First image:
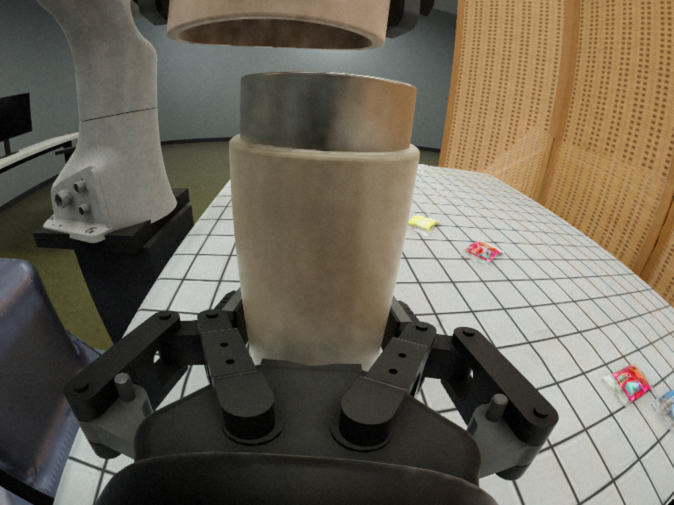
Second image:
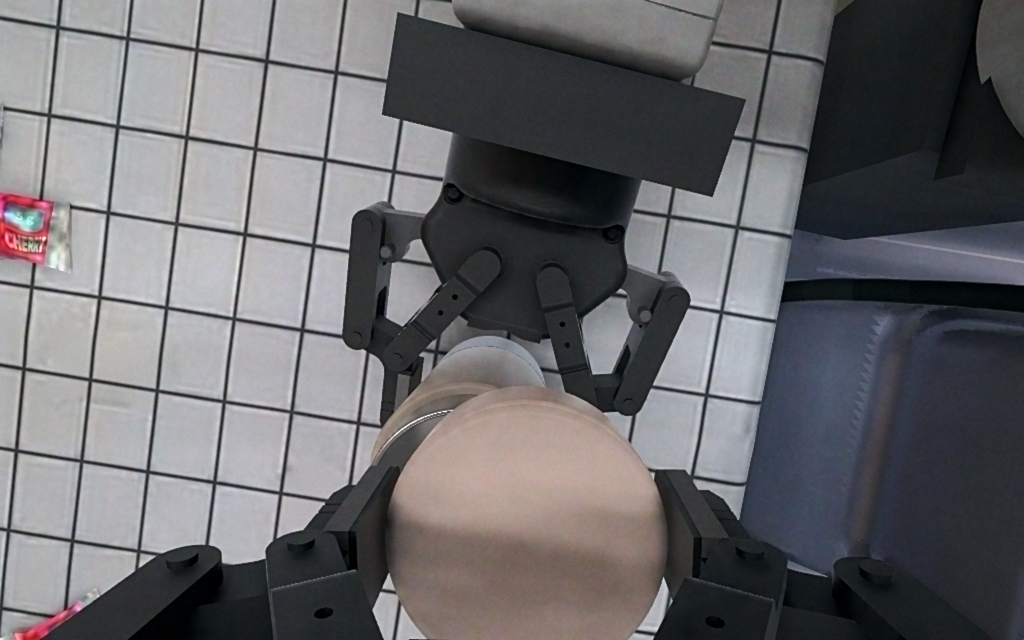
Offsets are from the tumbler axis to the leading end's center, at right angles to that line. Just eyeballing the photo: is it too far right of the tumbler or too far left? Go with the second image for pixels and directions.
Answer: It's too far right.
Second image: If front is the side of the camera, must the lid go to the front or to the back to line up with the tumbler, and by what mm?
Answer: To the back, 6.7 mm.
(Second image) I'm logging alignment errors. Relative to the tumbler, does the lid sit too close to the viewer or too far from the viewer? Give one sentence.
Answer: It sits too close to the viewer.
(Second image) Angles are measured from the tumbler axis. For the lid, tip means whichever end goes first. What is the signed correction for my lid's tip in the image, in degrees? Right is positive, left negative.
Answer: -2°
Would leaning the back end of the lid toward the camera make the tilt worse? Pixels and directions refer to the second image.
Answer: Yes
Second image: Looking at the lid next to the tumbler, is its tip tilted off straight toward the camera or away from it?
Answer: Its tip is tilted off away from the camera.
